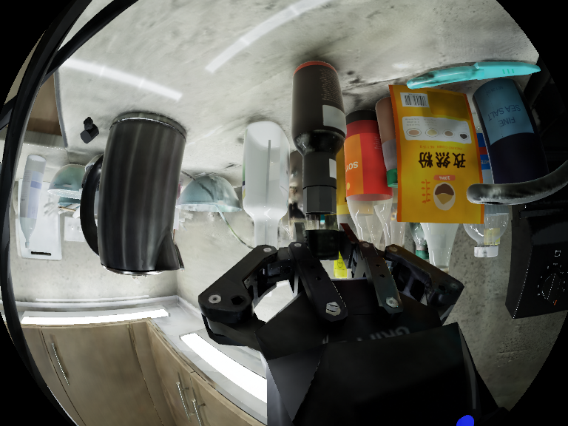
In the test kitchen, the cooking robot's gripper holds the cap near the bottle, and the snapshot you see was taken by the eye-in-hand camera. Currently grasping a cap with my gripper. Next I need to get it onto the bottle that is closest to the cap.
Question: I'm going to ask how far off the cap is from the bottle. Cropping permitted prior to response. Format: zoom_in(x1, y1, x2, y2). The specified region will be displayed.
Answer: zoom_in(260, 180, 360, 280)
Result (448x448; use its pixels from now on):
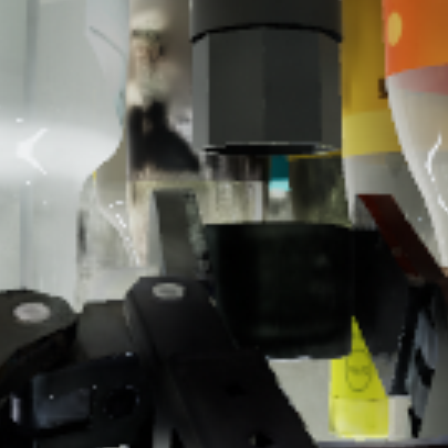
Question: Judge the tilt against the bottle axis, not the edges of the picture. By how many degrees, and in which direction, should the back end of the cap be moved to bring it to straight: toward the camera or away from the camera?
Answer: 5°, away from the camera
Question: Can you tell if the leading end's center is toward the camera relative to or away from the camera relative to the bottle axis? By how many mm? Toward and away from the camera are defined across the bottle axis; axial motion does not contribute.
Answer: Unclear from this view: somewhere between 18.0 mm toward and 11.0 mm away. I'd look again from closer, or from another side.
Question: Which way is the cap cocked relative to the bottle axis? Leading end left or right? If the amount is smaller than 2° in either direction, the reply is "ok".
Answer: ok
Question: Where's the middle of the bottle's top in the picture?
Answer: x=266, y=150
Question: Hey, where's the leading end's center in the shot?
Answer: x=266, y=230
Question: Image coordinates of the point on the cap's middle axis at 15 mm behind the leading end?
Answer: x=266, y=308
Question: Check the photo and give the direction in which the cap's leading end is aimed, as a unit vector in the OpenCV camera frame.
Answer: [0.01, -0.98, 0.18]
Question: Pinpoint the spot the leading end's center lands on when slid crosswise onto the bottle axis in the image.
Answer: x=267, y=230
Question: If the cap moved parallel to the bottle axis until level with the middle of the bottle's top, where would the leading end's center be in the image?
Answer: x=265, y=150
